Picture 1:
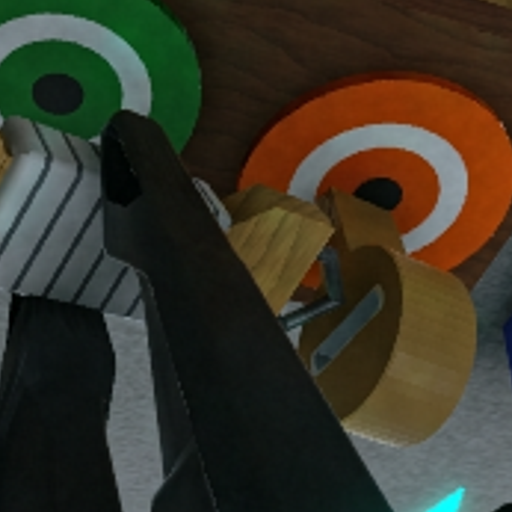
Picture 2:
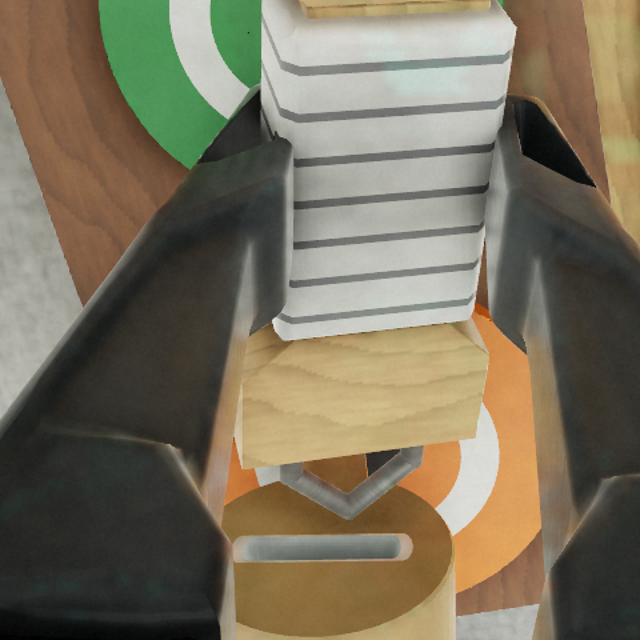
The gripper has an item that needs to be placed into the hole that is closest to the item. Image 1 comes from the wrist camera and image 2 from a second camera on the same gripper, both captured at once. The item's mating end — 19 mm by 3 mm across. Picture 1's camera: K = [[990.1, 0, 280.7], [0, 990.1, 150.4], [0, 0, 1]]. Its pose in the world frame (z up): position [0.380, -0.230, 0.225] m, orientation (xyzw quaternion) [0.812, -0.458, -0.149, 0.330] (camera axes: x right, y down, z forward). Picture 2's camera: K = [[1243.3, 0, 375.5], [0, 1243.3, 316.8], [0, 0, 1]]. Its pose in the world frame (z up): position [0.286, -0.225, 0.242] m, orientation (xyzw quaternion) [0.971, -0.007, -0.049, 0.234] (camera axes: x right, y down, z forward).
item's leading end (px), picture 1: (342, 300)
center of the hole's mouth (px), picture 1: (345, 331)
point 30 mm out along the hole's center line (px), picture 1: (207, 282)
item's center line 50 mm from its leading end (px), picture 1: (121, 236)
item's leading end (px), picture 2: (347, 515)
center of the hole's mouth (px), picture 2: (321, 547)
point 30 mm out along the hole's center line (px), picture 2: (307, 348)
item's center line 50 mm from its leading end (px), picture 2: (372, 206)
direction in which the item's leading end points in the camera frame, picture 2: [-0.07, 0.77, 0.63]
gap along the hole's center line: 2.3 mm
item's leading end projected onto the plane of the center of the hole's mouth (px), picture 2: (348, 528)
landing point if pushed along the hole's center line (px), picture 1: (352, 304)
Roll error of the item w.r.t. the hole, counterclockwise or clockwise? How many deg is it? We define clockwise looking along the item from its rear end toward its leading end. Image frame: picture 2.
counterclockwise, 16.0°
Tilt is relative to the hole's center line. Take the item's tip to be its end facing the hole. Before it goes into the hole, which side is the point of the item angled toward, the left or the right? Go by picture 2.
It's angled toward the left.
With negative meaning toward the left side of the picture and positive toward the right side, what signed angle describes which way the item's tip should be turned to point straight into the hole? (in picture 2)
+5.1°
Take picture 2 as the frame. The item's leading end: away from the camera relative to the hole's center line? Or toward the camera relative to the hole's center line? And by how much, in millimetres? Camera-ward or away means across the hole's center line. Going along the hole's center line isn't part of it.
away, 3.7 mm
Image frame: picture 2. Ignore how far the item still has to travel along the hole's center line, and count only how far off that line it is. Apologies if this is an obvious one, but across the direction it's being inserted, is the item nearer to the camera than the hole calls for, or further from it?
further
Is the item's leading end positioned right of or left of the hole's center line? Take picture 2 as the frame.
right
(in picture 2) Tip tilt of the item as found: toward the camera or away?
As found, the tip is tilted 12.6° away from the camera.
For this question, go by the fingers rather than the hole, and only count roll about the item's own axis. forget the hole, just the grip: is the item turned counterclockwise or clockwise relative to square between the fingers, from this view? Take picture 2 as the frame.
counterclockwise
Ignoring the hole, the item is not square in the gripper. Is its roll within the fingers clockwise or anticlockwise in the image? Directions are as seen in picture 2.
Anticlockwise
